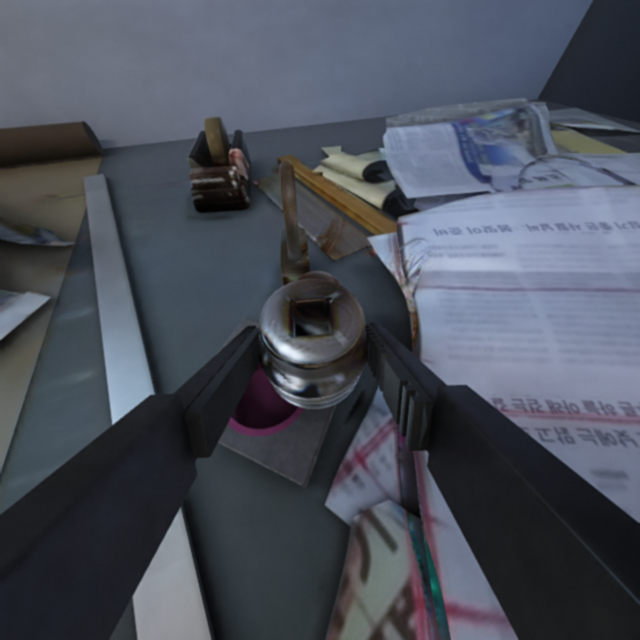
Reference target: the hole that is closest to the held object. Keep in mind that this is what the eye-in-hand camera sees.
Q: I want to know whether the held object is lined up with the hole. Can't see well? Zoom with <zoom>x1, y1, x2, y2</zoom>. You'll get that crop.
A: <zoom>160, 190, 500, 530</zoom>
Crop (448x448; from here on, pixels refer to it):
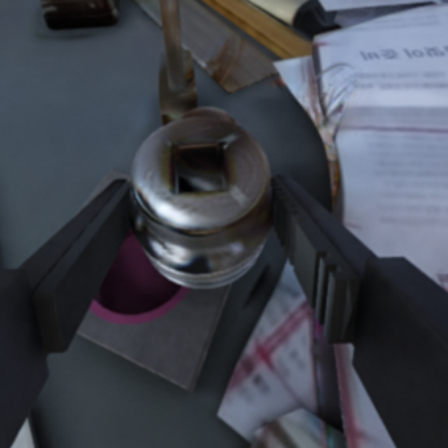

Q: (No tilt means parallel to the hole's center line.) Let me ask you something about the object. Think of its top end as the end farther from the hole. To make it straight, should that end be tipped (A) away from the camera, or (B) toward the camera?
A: A

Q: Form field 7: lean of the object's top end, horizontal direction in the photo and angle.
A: Left, 2°

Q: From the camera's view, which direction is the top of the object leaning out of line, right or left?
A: Left
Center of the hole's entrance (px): [138, 256]
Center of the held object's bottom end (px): [203, 225]
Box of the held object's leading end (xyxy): [142, 173, 264, 289]
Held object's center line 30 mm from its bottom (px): [201, 182]
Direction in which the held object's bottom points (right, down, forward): [0.00, 0.53, 0.85]
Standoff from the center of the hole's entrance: 2.54 cm
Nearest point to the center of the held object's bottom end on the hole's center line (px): [125, 230]
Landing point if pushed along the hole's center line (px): [203, 252]
